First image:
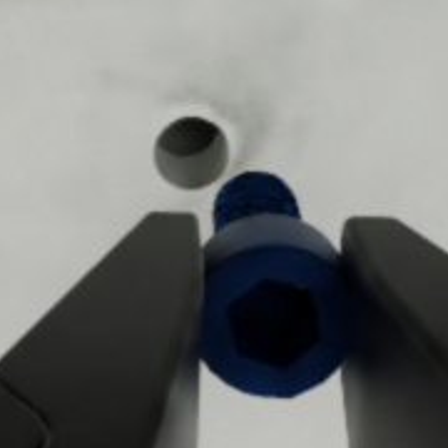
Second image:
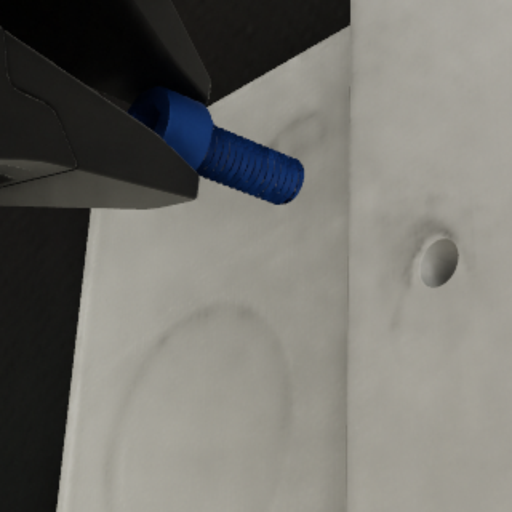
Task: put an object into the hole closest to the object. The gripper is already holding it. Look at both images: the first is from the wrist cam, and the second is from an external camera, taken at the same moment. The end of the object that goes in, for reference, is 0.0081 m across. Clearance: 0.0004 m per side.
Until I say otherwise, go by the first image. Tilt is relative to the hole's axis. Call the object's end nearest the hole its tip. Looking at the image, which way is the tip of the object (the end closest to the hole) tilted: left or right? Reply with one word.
right
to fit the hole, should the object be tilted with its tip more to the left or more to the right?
left
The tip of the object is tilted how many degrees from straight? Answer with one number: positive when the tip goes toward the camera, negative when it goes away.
-2.0°
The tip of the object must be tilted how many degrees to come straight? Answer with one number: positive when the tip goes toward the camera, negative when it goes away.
+2.0°
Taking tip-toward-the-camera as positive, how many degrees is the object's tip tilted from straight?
-2.0 degrees
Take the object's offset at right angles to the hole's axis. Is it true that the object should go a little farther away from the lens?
Yes
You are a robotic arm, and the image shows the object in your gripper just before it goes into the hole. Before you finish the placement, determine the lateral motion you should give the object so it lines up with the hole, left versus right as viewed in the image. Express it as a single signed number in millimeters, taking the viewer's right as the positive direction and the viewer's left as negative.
-4.7 mm
